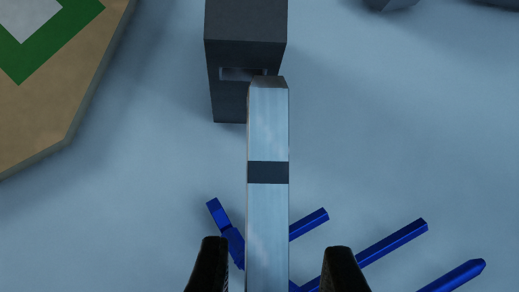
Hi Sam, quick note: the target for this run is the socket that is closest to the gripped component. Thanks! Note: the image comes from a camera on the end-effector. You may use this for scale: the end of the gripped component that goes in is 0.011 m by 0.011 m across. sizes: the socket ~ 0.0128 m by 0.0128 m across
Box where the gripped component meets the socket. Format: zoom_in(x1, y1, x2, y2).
zoom_in(180, 30, 430, 280)
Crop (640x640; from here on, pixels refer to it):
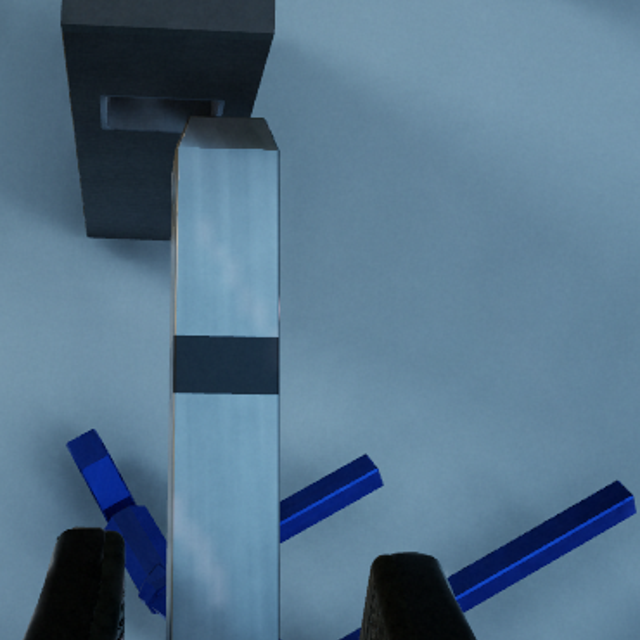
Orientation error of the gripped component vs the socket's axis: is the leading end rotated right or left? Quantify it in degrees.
Left, 1 degree
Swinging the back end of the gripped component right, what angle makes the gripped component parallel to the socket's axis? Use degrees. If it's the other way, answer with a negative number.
-1
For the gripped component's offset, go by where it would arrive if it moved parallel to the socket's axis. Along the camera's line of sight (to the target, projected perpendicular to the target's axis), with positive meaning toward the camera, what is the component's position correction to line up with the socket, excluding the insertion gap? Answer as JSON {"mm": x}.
{"mm": -8.7}
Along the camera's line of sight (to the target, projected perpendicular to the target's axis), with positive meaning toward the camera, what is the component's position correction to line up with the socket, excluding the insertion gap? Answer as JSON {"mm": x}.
{"mm": -8.7}
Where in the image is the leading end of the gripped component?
x=224, y=127
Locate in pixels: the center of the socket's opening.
x=161, y=115
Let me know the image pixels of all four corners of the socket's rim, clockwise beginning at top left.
x=104, y=96, x=219, y=101, x=213, y=133, x=106, y=128
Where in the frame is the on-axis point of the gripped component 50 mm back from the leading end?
x=221, y=592
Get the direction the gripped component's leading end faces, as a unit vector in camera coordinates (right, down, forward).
[0.01, -0.98, 0.18]
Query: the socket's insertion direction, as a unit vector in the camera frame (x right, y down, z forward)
[0.03, -0.98, 0.17]
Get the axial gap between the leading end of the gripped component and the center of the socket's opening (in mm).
3.7 mm
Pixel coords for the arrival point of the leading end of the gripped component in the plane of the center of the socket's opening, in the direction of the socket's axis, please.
x=225, y=94
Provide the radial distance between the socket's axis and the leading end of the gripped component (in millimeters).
11.3 mm
